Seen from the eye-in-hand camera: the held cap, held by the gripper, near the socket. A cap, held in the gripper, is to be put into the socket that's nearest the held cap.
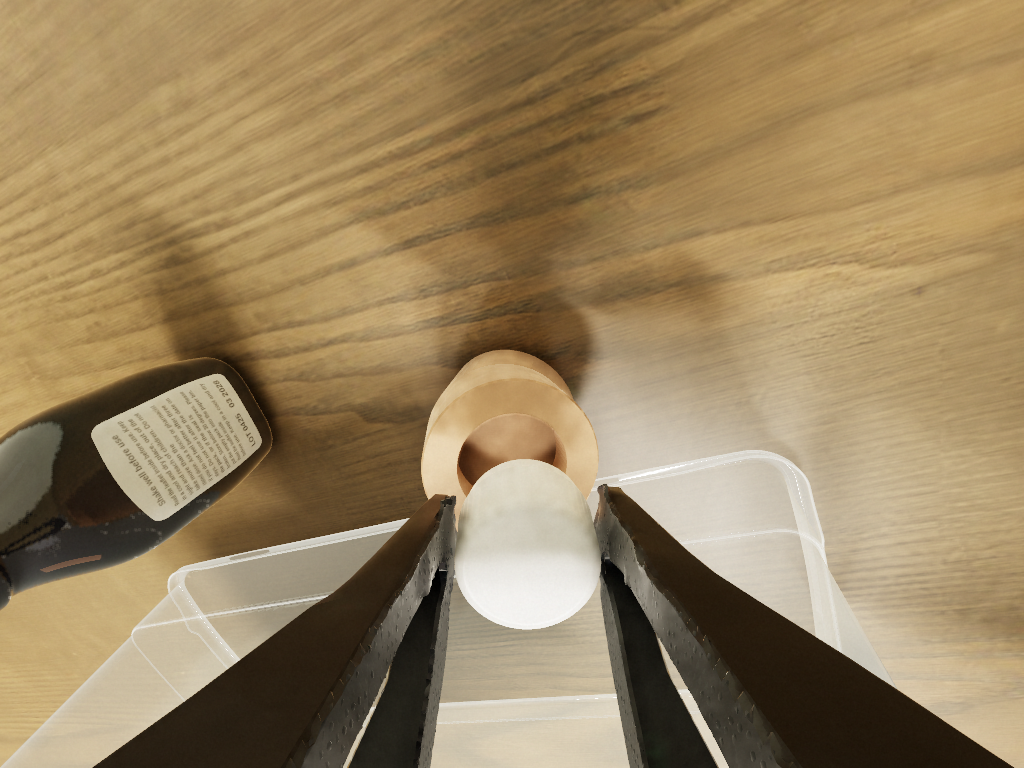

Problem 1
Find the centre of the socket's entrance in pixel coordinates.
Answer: [512, 466]
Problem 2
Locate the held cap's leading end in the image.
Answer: [524, 513]
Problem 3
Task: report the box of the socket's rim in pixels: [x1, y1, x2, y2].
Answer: [457, 413, 566, 517]
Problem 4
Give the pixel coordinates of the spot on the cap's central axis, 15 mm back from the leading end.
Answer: [527, 550]
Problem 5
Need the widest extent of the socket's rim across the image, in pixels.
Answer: 111
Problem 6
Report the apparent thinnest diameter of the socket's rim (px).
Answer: 102
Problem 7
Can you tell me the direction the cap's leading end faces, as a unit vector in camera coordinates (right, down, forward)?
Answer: [-0.01, -0.22, 0.98]
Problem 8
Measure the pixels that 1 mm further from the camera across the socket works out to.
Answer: 3.3
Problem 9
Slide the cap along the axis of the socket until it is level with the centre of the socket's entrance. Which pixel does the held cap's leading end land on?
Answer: [514, 482]
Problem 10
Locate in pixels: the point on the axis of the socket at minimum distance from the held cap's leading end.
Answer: [523, 496]
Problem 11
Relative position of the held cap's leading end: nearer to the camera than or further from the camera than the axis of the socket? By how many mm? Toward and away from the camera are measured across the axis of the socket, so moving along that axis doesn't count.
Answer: 4.6 mm further
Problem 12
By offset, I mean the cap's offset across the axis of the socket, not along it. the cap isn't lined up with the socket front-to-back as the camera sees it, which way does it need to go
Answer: forward, toward the camera
